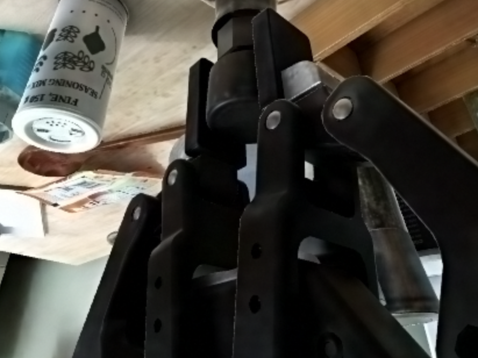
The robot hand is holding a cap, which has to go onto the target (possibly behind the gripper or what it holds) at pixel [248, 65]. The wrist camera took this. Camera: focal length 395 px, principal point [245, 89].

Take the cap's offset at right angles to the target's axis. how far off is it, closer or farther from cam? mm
closer, 2.5 mm
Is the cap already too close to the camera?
Yes
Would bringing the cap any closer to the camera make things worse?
Yes
